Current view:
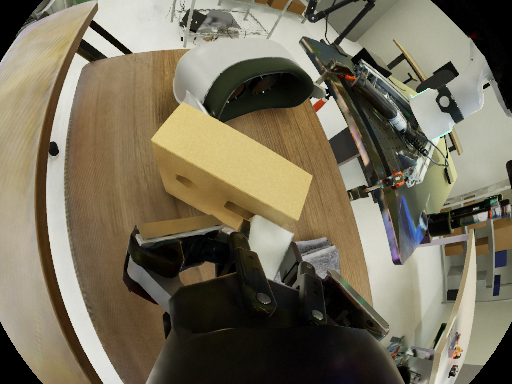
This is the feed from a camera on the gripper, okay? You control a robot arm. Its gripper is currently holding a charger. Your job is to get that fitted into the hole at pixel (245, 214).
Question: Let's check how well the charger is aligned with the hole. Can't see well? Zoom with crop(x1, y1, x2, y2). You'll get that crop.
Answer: crop(230, 150, 390, 310)
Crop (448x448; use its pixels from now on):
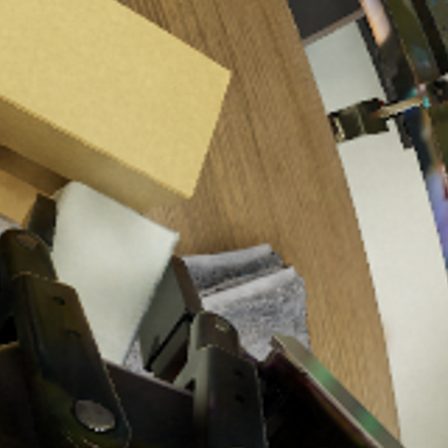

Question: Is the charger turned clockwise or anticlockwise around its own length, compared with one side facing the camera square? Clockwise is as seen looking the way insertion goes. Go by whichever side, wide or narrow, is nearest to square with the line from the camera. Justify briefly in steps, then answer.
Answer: Across its leading end, its midline runs from (63, 182) to (165, 235)
Square to the camera, that would run from (60, 186) to (172, 232)
So it's rolled about 20° clockwise
So: Clockwise

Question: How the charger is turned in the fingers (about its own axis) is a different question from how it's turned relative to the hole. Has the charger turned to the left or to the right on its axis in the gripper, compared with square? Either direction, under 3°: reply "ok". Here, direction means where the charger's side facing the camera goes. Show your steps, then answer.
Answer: Across its leading end, its midline runs from (63, 182) to (165, 235)
Square in the fingers, that would run from (61, 183) to (169, 234)
So it's rolled about 7° to the right
So: Right

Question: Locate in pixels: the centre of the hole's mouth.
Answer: (42, 179)

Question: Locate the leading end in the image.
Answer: (116, 209)

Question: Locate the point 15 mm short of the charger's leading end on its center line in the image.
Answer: (98, 253)

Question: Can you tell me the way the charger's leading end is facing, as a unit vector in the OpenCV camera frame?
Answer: [0.39, -0.84, 0.37]

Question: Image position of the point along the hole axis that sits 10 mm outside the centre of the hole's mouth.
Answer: (29, 208)

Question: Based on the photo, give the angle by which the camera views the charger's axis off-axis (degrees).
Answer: 75

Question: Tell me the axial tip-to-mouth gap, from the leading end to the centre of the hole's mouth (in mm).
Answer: 0.2

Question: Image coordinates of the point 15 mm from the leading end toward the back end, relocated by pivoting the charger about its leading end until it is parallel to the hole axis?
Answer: (98, 254)

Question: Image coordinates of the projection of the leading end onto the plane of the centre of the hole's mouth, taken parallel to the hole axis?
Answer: (116, 209)

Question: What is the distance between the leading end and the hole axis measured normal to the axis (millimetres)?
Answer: 24.9
